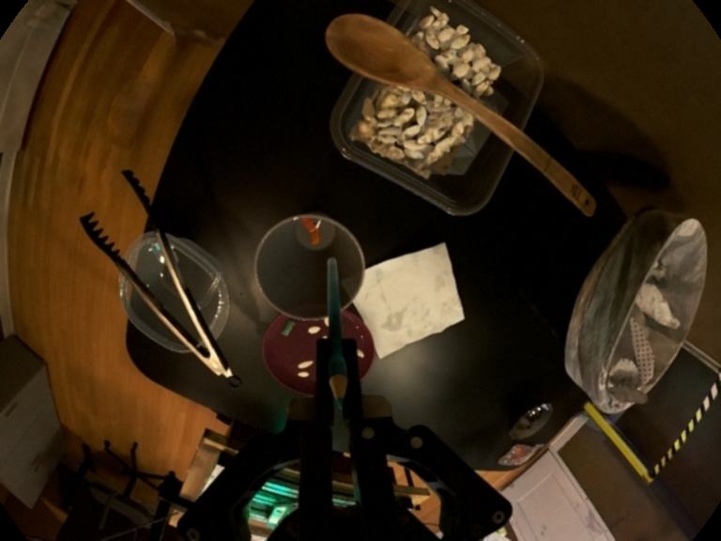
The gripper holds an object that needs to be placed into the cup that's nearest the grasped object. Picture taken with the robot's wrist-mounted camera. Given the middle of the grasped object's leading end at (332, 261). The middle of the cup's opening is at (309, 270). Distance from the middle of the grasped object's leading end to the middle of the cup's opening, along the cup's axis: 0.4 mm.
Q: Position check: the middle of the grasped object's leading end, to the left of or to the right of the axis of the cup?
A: Right
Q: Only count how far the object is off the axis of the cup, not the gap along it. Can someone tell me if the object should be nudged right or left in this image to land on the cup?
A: It should be nudged left.
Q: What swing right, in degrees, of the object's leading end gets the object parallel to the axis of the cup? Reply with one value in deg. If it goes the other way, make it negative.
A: -1
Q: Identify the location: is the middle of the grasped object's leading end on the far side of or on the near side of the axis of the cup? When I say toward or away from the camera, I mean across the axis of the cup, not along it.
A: Near side
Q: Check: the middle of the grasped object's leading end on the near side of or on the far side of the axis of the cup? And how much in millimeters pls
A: Near side, 9.7 mm
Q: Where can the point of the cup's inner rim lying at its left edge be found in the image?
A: (256, 268)
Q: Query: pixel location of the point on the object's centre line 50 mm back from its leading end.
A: (333, 283)
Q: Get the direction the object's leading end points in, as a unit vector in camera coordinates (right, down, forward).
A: [-0.10, -0.34, 0.94]
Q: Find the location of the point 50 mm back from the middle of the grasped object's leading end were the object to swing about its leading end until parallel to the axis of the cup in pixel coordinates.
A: (333, 282)
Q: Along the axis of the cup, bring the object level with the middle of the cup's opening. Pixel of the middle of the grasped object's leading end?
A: (332, 261)
